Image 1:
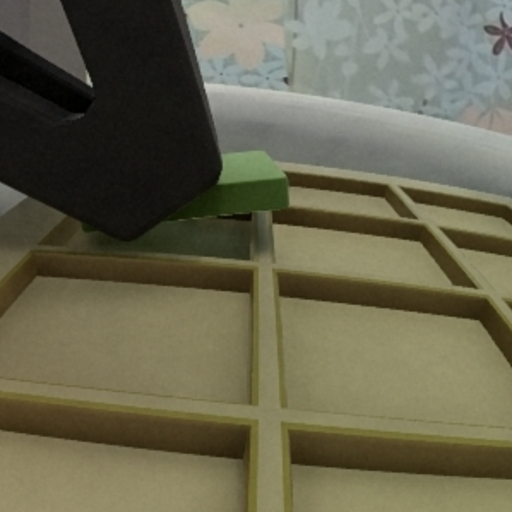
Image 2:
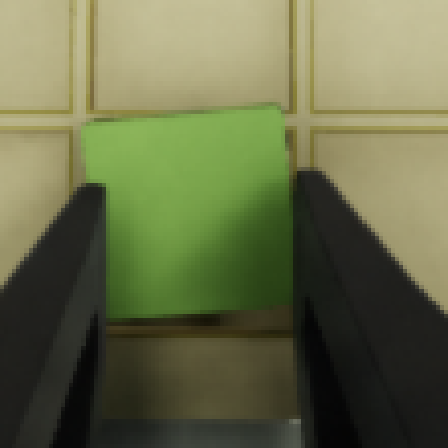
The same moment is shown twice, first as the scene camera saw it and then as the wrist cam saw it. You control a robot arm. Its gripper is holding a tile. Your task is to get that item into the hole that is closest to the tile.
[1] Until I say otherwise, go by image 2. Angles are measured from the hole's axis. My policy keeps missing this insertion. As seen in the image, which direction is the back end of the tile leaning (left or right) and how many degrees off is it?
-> Left, 2 degrees
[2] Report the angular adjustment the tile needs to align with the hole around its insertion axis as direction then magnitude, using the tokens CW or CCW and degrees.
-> CW 5
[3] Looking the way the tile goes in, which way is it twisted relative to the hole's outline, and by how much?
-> Counterclockwise, 5°
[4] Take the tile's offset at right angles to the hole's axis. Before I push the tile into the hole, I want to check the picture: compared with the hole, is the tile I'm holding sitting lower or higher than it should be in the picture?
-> higher
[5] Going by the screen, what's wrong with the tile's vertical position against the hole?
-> It's high
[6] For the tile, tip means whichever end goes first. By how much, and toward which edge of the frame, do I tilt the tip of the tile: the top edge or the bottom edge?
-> 10° toward the bottom edge
